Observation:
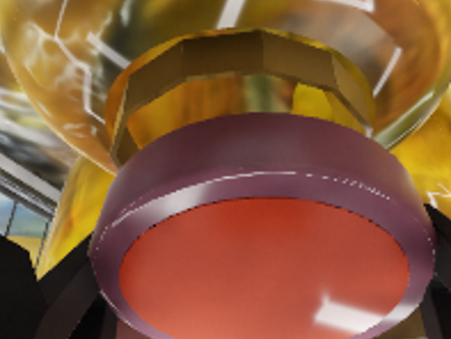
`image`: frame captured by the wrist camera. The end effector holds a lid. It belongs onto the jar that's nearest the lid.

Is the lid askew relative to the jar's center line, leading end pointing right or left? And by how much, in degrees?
Right, 1°
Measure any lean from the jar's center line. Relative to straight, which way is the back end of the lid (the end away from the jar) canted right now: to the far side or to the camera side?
Camera side
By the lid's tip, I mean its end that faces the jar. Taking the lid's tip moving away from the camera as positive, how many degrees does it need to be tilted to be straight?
-11°
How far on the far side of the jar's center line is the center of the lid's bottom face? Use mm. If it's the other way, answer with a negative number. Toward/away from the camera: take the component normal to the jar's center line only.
+7.5
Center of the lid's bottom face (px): [261, 232]
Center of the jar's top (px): [243, 161]
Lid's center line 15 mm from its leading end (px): [263, 291]
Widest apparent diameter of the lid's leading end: 317 px
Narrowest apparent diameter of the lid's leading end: 197 px
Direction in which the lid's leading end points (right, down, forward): [0.00, -0.66, 0.75]
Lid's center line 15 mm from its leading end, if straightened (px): [265, 297]
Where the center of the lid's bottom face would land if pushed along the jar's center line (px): [258, 177]
